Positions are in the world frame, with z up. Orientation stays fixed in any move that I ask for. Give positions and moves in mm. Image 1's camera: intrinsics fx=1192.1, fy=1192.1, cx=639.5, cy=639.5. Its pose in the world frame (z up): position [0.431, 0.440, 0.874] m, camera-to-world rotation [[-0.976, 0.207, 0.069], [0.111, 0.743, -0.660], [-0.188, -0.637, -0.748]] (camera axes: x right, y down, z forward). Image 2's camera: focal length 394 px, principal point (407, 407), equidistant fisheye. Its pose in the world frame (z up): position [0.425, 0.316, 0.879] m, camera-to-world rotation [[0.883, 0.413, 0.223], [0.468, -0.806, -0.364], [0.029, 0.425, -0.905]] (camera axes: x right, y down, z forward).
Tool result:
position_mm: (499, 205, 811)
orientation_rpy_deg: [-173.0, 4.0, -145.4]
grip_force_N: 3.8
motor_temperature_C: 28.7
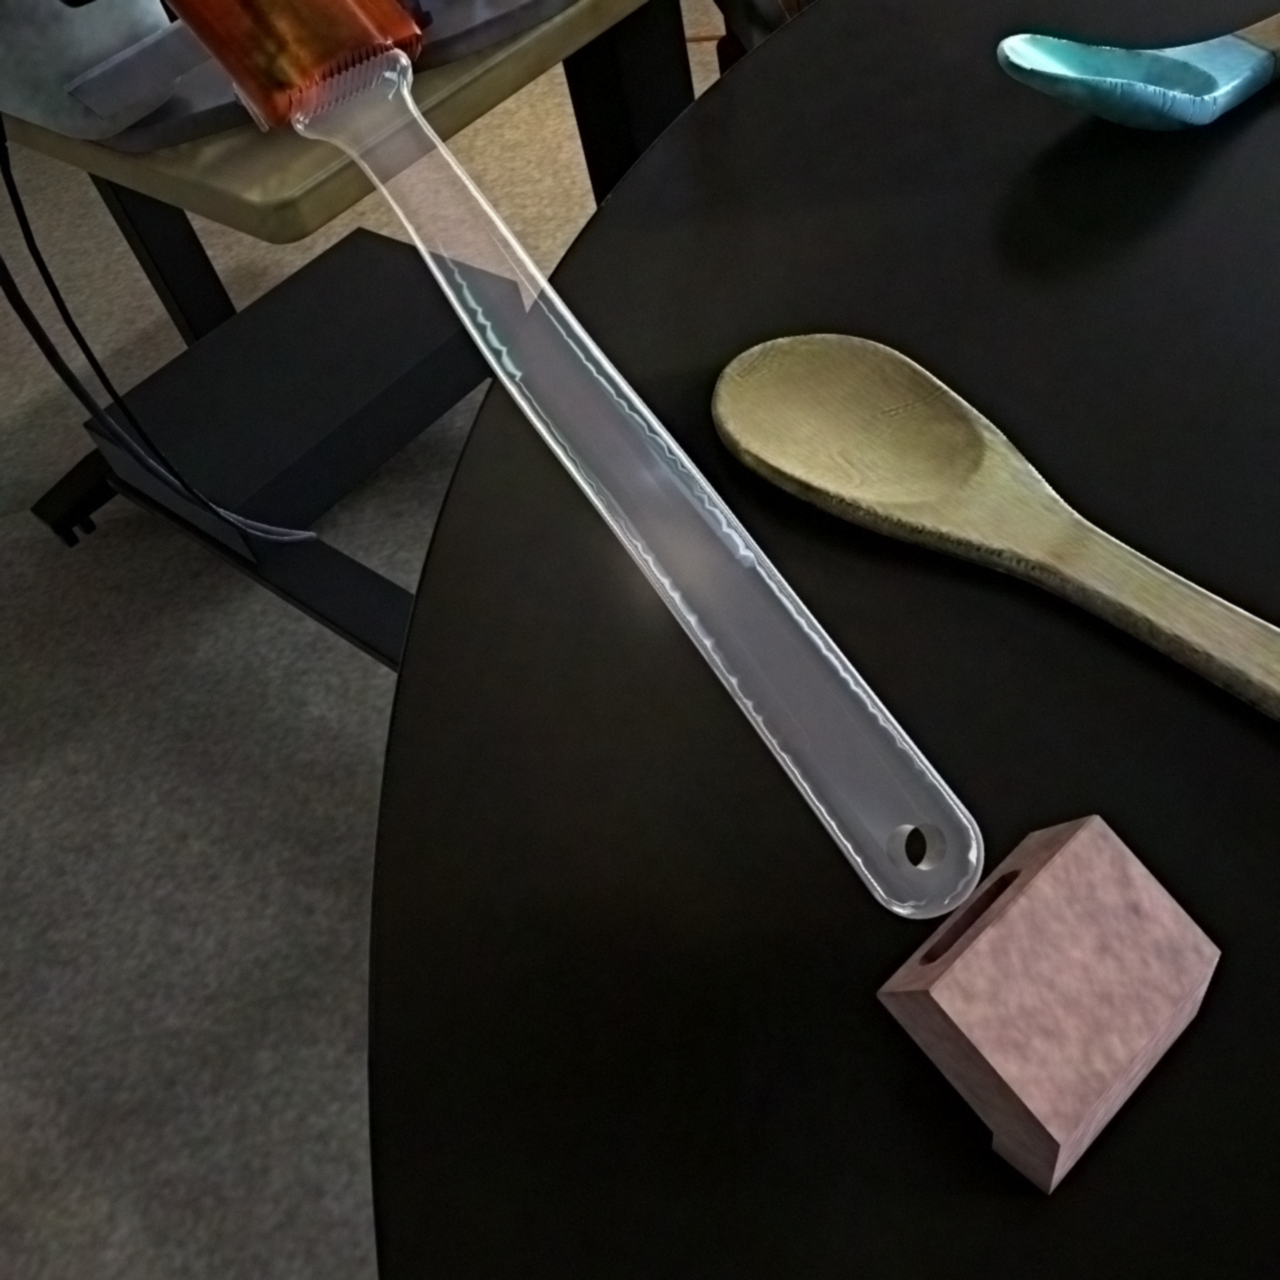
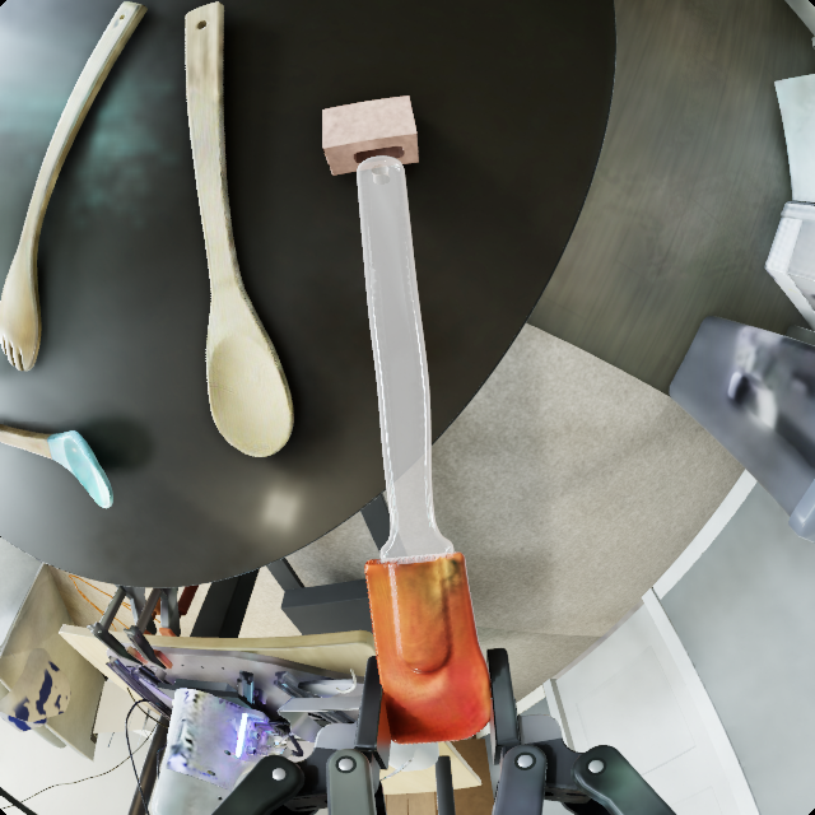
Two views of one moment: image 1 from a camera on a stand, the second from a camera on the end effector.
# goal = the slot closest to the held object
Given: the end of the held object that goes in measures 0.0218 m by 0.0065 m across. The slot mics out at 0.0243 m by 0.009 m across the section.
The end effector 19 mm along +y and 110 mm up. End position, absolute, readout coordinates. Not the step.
(499, 224, 921)

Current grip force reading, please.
3.8 N
